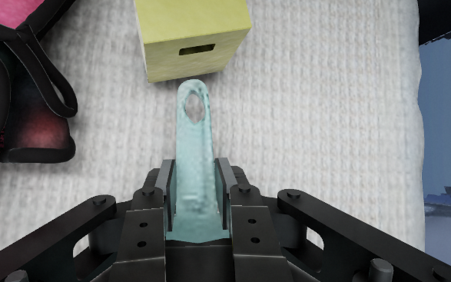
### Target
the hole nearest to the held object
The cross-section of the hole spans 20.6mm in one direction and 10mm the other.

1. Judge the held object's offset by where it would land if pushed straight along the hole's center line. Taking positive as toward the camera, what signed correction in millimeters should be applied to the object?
+12.3 mm
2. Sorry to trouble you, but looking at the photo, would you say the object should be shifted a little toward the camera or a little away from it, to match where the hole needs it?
toward
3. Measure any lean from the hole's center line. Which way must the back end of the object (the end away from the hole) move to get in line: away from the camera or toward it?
Away from the camera
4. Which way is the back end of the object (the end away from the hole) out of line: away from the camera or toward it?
Toward it
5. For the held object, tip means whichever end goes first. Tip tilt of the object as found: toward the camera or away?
As found, the tip is tilted 5° away from the camera.
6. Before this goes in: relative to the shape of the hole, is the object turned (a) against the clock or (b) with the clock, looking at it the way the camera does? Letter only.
a
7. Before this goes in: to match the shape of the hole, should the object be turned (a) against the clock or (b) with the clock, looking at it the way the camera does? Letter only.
b
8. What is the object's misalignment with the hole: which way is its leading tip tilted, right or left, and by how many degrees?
Right, 10 degrees
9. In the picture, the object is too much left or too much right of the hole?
Too much left
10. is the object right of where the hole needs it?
no
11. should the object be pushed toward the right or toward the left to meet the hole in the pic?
toward the right
